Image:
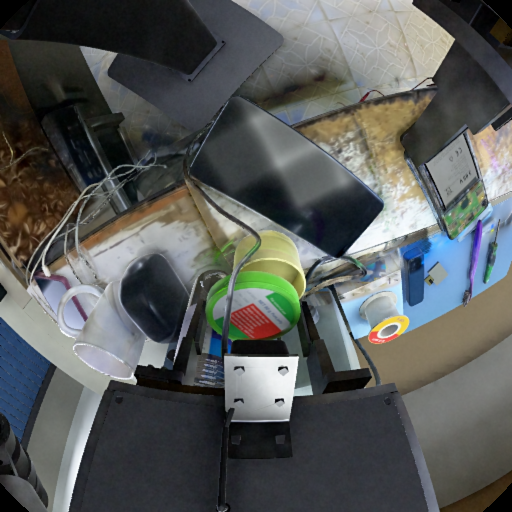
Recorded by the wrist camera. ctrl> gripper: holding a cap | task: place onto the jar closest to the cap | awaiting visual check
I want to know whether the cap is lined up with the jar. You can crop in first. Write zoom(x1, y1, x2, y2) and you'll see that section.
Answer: zoom(150, 190, 360, 400)
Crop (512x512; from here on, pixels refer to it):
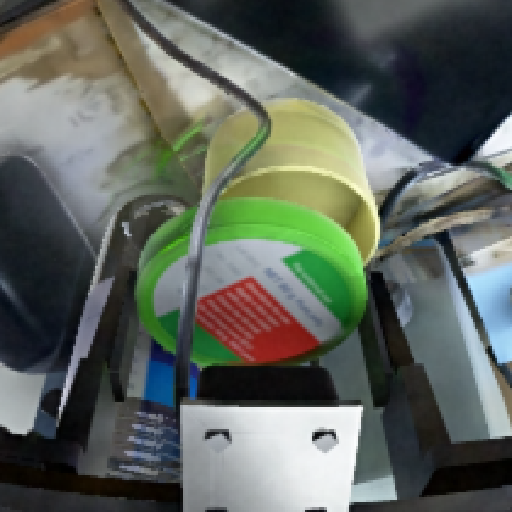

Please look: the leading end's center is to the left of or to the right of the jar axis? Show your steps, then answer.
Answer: Leading end at x=250, y=282, jar at x=288, y=240
Gap along the axis ≈ 22.9 mm
Pushed straight on, it lands at x=251, y=232
Its miss has a component of 37.0 px to the left
Scale that way ≈ 2.88 px/mm
Offset = 37.0 / 2.88 = 12.8 mm
So: Left

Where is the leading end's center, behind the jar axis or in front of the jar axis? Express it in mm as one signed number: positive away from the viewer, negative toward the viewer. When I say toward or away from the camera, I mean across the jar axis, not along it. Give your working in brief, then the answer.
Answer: Leading end at x=250, y=282, jar at x=288, y=240
Gap along the axis ≈ 22.9 mm
Pushed straight on, it lands at x=251, y=232
Its miss has a component of 8.5 px toward the viewer
Scale that way ≈ 2.06 px/mm
Offset = 8.5 / 2.06 = 4.1 mm
So: -4.1

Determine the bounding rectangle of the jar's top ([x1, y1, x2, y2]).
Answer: [195, 166, 380, 298]

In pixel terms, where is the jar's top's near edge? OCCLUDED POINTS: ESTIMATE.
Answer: x=288, y=165

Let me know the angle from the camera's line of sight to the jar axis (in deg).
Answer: 45

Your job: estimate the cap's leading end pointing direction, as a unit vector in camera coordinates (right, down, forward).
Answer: [-0.01, -0.60, 0.80]

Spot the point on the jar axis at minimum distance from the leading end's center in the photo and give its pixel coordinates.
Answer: x=291, y=289
